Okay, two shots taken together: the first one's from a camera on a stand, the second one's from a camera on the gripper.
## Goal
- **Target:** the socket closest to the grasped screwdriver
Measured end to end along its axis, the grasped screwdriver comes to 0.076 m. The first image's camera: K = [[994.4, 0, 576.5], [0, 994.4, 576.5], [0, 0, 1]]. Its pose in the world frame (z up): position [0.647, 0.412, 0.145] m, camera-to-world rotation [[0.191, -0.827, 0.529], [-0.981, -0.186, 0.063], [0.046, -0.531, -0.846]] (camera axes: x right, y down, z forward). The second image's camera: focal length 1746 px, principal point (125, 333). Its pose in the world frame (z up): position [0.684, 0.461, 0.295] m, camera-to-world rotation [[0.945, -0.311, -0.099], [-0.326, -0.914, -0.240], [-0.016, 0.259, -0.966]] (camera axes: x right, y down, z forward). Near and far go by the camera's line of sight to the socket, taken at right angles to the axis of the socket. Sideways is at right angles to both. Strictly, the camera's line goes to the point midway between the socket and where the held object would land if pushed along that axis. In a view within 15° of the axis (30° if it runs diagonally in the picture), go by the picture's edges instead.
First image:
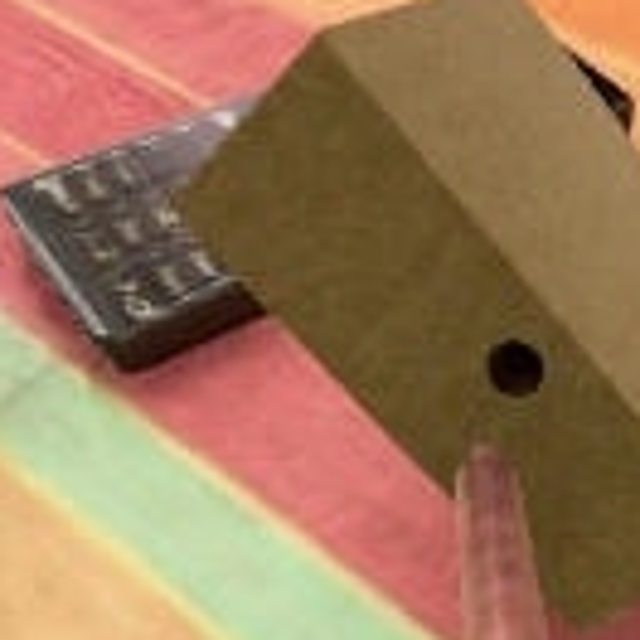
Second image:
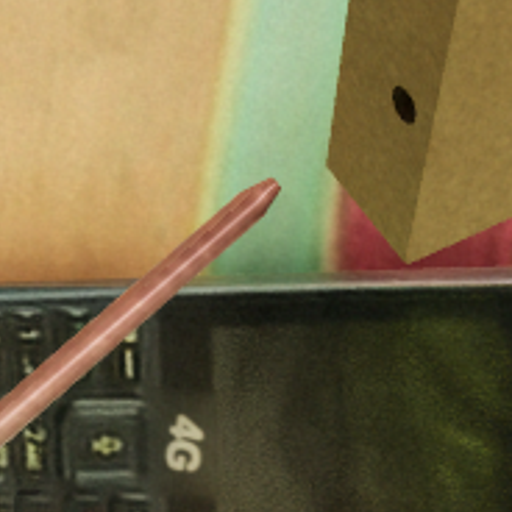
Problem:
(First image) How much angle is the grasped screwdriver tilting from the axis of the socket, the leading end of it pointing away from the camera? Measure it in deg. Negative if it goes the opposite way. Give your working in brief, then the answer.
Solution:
Leading end at (484, 456)
10 mm back along its center line: (493, 531)
If it were straight, that would be at (442, 538)
The difference has a component of 25.4 px toward the camera
At about 14.54 px/mm, that's 25.4 / 14.54 = 1.7 mm
Its rear end leans asin(1.7 / 10) = 10° that way, so its leading end points away from the camera
Answer: 10
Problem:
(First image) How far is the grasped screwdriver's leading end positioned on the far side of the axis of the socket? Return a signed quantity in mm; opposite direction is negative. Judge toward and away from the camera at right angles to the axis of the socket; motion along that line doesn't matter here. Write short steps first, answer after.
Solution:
The first image: leading end at (484, 456), socket at (515, 369)
The second image: leading end at (274, 183), socket at (404, 105)
Let g be the gap along the axis, d the offset away from the first image's camera, and s the offset to the right in the first image
s ≈ 1.0 mm
In the first image it looks 5.8 mm out along the axis: 0.44 g + 0.9 d - 0.01 s = 5.8
In the second image it looks 17.0 mm out along the axis: 0.89 g + 0.39 d + 0.24 s = 17.0
Solving: g = 20.4 mm, d = -3.5 mm
Answer: -3.5
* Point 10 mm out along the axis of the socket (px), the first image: (487, 421)
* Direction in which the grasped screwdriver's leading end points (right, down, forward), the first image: [-0.13, -0.52, 0.84]
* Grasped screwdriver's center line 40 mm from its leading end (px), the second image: (20, 406)
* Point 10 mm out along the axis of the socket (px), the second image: (334, 134)
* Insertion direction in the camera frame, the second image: [0.88, -0.39, 0.28]
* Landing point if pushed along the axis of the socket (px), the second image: (421, 121)
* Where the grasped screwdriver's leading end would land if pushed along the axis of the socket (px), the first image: (543, 341)
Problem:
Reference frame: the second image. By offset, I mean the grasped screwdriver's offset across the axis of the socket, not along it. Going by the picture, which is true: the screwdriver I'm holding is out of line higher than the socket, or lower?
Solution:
lower
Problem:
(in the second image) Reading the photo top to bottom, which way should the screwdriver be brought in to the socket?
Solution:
Toward the top
